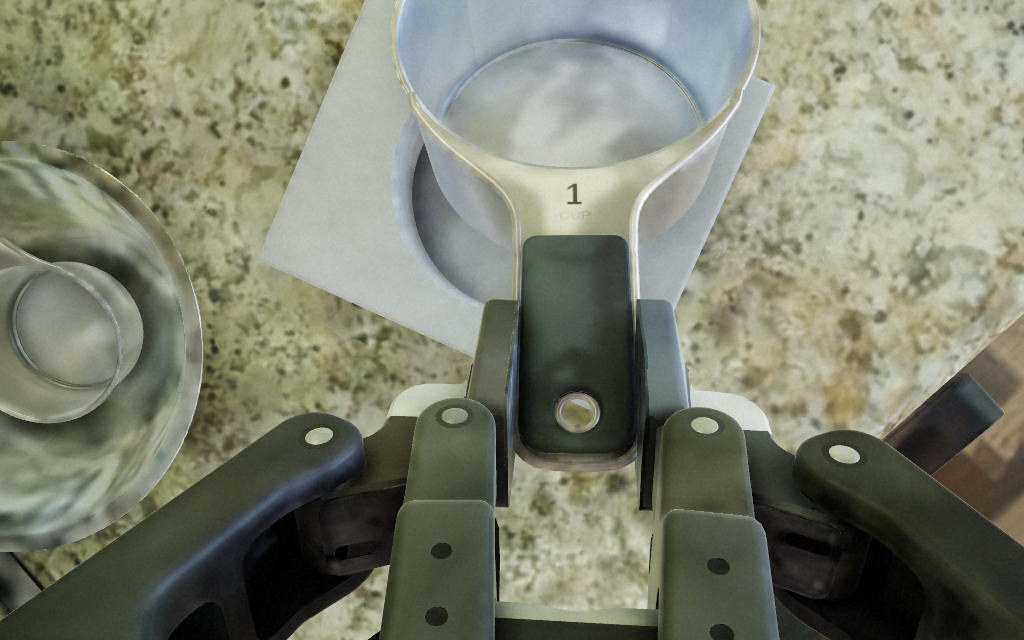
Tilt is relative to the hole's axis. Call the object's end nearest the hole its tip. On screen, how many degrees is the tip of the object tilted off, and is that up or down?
27°, down
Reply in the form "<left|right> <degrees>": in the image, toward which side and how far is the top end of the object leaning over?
right 2
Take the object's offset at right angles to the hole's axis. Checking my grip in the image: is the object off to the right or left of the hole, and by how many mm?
Right, 15.8 mm
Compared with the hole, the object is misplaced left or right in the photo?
Right
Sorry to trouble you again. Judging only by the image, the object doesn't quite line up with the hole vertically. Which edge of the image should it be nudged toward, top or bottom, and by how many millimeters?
Bottom, 8.1 mm
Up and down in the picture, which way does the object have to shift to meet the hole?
Down
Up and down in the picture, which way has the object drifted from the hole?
Up
